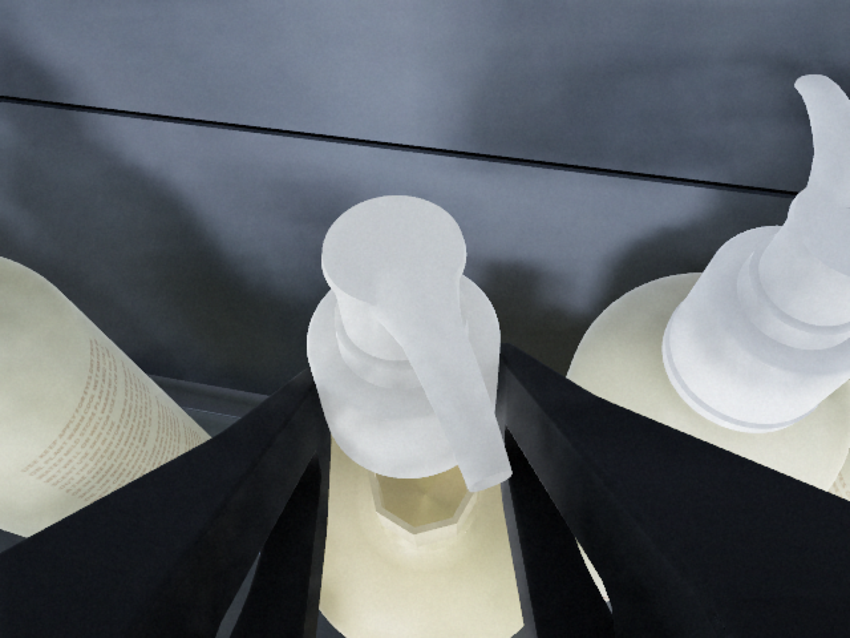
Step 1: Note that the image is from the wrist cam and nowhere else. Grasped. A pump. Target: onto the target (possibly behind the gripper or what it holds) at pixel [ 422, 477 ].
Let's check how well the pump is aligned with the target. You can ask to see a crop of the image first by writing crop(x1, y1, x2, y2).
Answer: crop(80, 138, 580, 638)
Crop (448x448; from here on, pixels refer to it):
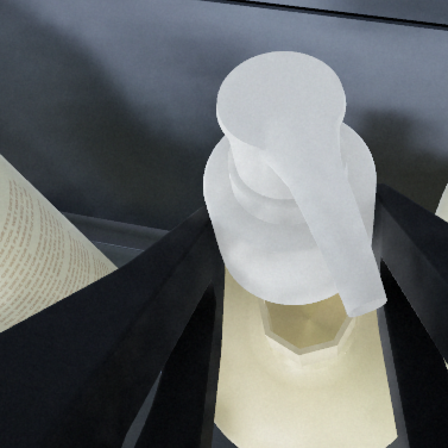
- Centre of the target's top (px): (306, 303)
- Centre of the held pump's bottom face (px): (295, 231)
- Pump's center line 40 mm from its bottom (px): (280, 95)
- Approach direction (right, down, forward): [0.04, 0.46, 0.89]
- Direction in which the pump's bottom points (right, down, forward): [0.04, 0.56, 0.83]
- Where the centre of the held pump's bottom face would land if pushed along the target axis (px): (304, 284)

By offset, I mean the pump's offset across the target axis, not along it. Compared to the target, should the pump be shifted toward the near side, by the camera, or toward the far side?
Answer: Toward the near side, 5 mm.

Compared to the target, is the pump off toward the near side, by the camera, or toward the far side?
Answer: Toward the far side, 5 mm.

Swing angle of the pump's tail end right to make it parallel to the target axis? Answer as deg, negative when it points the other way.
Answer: -1

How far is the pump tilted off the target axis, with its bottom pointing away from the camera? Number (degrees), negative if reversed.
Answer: -7

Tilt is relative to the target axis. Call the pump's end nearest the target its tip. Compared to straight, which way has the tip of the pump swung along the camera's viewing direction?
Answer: Toward the camera
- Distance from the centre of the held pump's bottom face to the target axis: 5 mm
